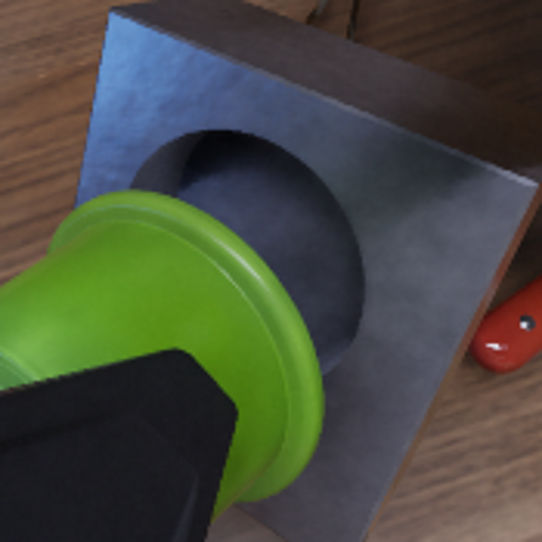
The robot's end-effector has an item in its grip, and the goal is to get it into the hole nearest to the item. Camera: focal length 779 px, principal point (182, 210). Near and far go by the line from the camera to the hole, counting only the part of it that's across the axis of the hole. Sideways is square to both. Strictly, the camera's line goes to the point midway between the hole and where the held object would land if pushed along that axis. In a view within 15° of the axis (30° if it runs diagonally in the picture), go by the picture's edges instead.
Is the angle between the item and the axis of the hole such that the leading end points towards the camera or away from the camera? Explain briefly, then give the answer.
If it were straight, the item would be seen about 44° from end-on
It's seen about 50° from end-on
Its back end leans 50 - 44 = 6° away from the camera, so its leading end points towards the camera
=> Towards

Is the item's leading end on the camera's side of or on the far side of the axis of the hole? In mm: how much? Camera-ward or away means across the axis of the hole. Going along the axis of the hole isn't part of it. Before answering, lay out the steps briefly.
Leading end at (173, 347), hole at (231, 265)
Gap along the axis ≈ 32.7 mm
Pushed straight in, it lands at (272, 270)
Its miss has a component of 29.8 px towards the camera
Scale that way ≈ 4.36 px/mm
Offset = 29.8 / 4.36 = 6.8 mm
=> Camera's side, 6.8 mm

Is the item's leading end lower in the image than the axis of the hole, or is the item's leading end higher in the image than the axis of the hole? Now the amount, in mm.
Lower, 5.3 mm
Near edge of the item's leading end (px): (278, 274)
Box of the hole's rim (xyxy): [120, 129, 363, 391]
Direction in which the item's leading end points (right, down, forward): [0.60, -0.36, 0.72]
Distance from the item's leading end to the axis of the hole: 8.6 mm
